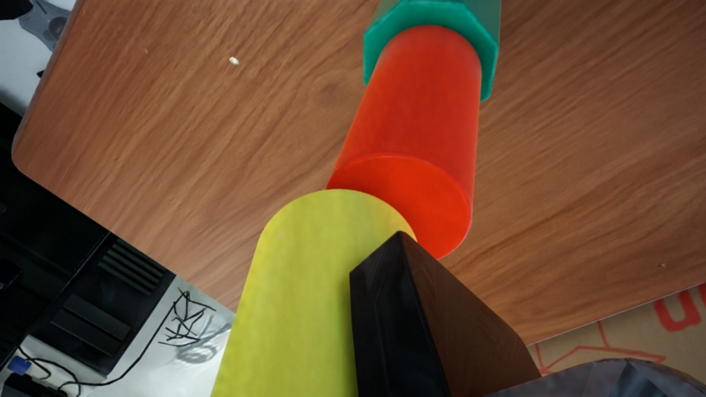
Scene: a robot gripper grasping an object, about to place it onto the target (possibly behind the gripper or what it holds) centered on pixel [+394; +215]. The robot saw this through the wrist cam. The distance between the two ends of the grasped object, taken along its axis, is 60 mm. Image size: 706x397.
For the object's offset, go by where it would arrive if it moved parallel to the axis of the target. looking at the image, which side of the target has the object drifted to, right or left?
left
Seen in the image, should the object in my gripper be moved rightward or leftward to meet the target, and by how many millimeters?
Rightward, 8.0 mm
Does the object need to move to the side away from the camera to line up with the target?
No
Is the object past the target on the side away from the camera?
Yes
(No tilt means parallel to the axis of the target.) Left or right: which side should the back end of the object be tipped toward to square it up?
Left
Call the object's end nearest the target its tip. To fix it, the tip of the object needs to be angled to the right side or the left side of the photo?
It needs to be angled to the right side.
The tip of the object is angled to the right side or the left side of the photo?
It is angled to the left side.
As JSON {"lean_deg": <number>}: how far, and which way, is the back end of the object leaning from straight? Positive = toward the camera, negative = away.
{"lean_deg": 21.2}
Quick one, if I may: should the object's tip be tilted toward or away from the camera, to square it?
Toward
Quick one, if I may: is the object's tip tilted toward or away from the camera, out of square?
Away
